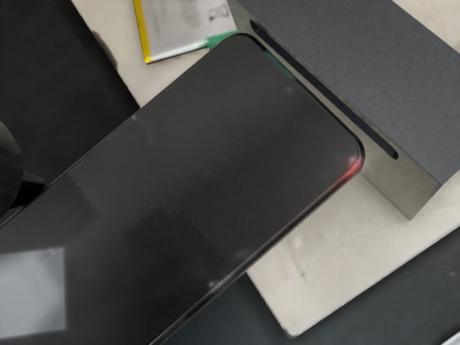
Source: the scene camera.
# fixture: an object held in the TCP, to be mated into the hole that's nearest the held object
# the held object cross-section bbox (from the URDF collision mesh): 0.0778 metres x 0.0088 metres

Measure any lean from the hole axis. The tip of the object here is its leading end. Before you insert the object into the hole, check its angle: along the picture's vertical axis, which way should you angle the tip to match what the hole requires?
Up

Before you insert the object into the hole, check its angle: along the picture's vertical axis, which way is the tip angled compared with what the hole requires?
Down

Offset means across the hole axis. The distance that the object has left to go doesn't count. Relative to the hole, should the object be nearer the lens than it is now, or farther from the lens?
Nearer

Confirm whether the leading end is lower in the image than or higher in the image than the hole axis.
Higher

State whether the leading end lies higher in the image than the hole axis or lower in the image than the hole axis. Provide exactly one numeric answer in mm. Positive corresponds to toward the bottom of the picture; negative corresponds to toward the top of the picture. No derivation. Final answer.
-3.3

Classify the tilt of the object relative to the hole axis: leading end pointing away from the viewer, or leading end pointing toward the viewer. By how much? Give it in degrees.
1° away
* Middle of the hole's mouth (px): x=319, y=86
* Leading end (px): x=305, y=88
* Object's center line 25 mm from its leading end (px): x=257, y=129
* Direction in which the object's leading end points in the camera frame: [0.76, -0.65, 0.05]
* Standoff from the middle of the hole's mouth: 3.1 mm
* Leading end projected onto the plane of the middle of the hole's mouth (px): x=311, y=82
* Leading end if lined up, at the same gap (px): x=313, y=91
